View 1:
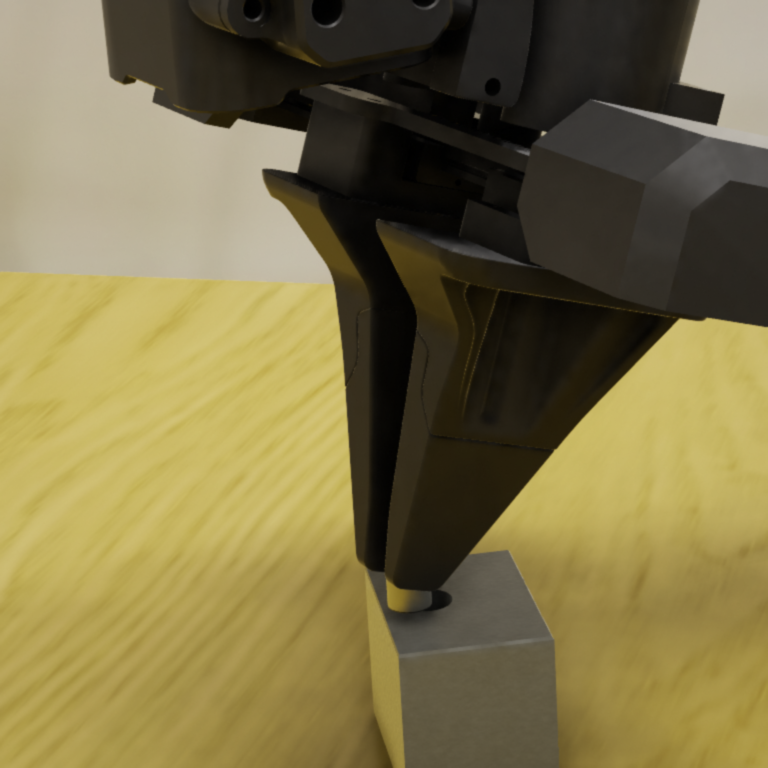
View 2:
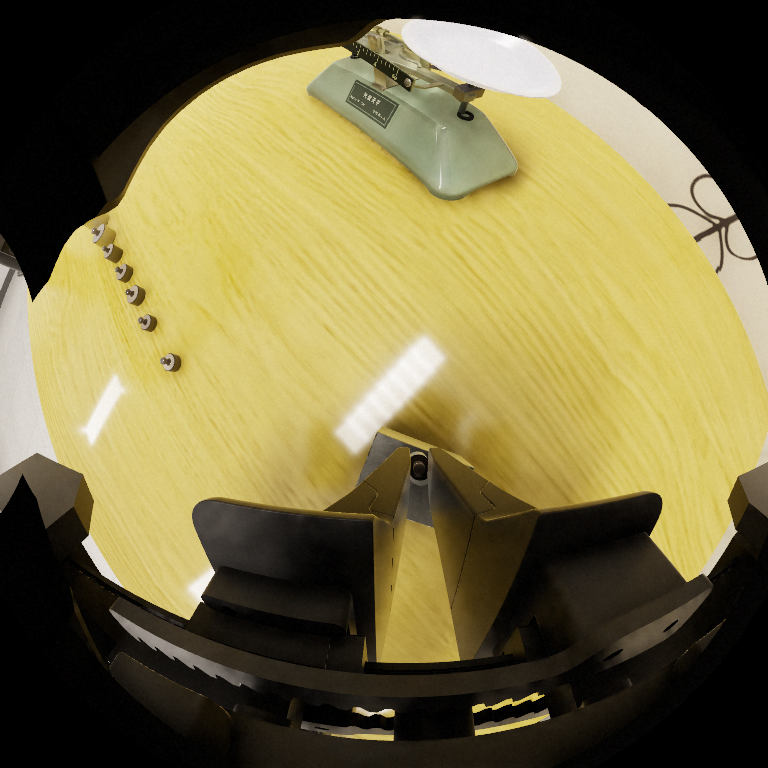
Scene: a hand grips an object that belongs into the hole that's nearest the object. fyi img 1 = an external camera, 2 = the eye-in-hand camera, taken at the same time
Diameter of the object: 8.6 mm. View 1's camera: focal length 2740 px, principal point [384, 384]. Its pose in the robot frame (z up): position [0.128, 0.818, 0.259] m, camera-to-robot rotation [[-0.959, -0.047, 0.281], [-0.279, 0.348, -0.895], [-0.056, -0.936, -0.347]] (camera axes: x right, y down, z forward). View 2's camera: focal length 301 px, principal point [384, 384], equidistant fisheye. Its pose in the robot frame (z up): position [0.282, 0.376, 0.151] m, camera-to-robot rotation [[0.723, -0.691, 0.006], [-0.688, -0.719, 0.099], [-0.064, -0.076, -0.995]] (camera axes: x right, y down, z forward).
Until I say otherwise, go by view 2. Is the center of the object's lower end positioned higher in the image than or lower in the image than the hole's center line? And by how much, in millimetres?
5 mm higher
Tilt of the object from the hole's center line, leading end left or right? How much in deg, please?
1° left
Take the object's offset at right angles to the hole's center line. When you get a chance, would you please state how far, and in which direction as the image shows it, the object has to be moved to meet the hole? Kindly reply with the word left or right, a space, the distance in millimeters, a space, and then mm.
right 2 mm
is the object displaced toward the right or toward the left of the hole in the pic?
toward the left
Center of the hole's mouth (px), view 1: [426, 600]
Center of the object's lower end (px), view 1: [409, 605]
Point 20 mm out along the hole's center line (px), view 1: [421, 505]
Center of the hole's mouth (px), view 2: [421, 473]
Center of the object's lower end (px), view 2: [417, 462]
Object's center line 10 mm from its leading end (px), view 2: [418, 467]
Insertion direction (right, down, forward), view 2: [0.06, 0.08, 1.00]
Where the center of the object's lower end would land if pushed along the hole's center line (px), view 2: [416, 461]
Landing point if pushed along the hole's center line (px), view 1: [410, 610]
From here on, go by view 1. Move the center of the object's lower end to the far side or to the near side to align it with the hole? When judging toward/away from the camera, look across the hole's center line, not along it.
Far side
